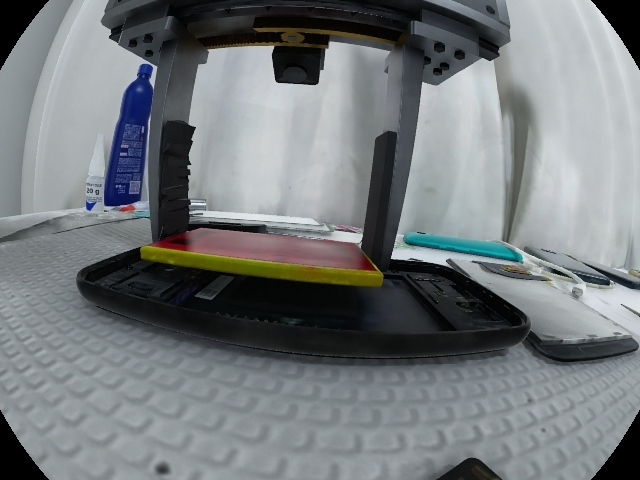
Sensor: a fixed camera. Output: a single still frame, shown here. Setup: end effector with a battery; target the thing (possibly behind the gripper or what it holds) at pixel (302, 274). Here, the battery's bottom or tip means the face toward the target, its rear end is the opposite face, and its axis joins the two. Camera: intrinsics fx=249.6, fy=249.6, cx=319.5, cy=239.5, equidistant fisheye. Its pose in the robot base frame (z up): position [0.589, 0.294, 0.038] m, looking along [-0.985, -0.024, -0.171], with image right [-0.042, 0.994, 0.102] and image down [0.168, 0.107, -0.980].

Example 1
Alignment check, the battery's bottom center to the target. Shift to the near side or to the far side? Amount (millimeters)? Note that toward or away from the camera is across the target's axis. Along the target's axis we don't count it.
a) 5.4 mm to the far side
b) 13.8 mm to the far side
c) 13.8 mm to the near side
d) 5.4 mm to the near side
c
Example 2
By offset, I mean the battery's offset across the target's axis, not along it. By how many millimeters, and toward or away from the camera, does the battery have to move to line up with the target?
13.8 mm toward the camera.
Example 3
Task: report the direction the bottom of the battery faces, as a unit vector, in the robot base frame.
[0.00, 0.00, -1.00]
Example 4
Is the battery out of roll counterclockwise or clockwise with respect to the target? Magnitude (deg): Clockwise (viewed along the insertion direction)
0.7 deg counterclockwise
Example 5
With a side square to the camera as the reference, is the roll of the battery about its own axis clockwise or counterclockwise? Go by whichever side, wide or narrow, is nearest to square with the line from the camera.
clockwise
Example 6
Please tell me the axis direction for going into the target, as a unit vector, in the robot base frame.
[0.00, 0.00, -1.00]
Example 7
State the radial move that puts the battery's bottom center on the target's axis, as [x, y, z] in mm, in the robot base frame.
[11.3, 15.9, 0.0]
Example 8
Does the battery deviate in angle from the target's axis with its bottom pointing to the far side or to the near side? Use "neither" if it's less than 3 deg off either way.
neither
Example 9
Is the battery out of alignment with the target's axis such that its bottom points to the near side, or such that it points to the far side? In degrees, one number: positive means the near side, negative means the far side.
0.2
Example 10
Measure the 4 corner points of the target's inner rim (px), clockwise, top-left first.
(66, 274), (173, 236), (444, 263), (542, 323)
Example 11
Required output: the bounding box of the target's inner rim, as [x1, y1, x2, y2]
[66, 236, 542, 323]
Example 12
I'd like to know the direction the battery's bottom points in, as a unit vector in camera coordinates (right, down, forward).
[-0.10, 0.98, 0.17]
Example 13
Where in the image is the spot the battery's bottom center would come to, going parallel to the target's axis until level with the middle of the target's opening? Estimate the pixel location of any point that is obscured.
(264, 259)
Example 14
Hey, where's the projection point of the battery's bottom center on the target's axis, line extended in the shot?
(303, 269)
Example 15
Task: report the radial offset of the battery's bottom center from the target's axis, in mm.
19.5
